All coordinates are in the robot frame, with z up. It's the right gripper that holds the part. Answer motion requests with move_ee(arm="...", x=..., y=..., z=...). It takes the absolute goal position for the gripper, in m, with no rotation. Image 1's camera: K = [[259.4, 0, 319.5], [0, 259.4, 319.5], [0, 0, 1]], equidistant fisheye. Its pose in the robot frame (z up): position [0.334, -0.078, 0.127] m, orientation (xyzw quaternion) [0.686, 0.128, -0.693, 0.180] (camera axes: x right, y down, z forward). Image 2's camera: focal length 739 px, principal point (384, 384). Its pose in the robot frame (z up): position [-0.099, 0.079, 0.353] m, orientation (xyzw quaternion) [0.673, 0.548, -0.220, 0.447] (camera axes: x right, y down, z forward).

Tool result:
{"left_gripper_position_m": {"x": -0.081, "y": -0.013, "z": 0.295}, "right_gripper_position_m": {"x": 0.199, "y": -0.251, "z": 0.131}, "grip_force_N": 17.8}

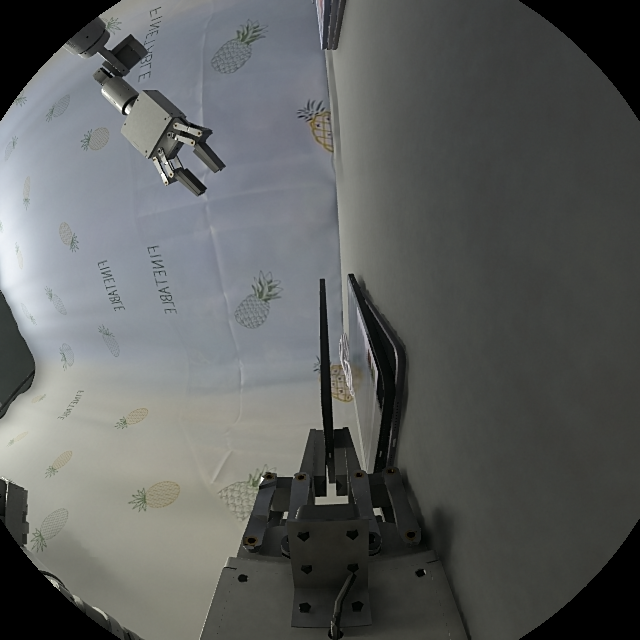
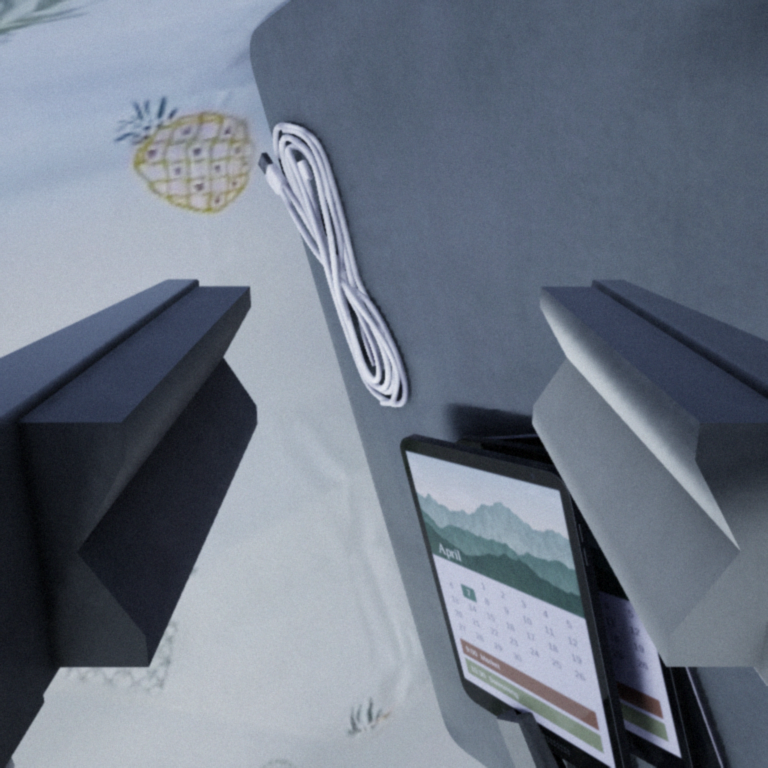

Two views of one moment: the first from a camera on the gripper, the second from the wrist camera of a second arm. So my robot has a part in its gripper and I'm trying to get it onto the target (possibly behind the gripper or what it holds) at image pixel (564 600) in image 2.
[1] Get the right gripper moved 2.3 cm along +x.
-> move_ee(arm="right", x=0.222, y=-0.251, z=0.131)
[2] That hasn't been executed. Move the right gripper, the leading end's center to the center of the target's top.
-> move_ee(arm="right", x=0.212, y=-0.241, z=0.104)
